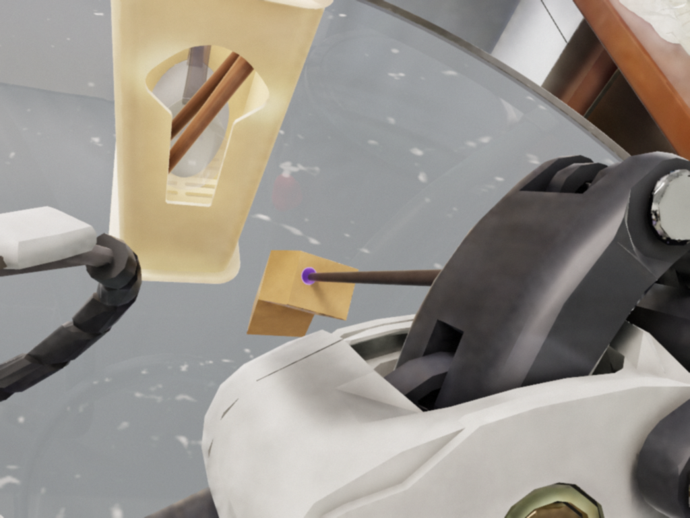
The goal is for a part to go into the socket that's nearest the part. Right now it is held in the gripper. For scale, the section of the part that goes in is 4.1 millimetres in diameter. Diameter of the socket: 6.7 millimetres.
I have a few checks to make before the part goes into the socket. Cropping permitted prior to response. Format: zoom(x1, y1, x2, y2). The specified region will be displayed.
zoom(260, 240, 360, 340)
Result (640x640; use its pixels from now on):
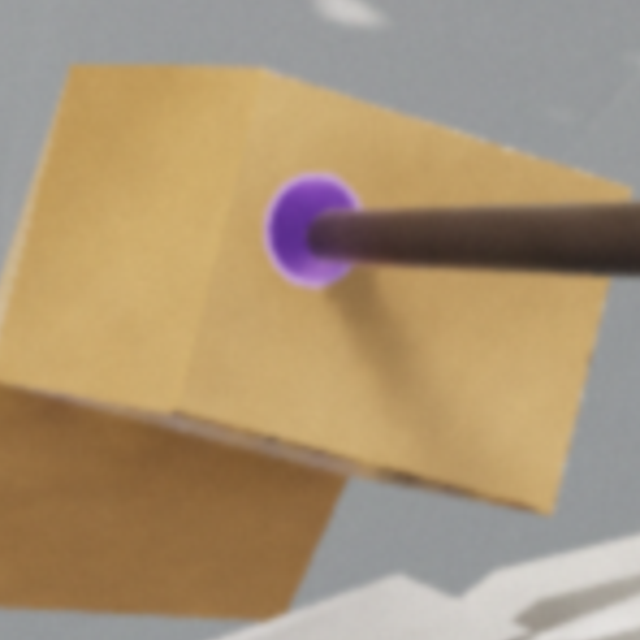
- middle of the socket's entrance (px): (314, 229)
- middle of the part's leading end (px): (323, 237)
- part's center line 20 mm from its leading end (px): (496, 238)
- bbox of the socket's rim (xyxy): [269, 178, 359, 280]
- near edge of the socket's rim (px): (269, 225)
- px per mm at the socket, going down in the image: 15.2
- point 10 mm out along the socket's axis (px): (389, 236)
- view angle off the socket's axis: 28°
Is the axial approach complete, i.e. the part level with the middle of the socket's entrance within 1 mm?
yes
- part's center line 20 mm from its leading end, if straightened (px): (477, 252)
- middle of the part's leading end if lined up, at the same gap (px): (315, 229)
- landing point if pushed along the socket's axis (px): (322, 237)
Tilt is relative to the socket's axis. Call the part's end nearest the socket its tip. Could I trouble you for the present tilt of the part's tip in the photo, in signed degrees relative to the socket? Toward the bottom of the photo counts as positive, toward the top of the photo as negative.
+3°
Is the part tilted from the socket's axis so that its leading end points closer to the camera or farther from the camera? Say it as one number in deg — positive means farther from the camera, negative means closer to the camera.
-4
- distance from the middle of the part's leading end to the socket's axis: 0.8 mm
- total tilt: 5°
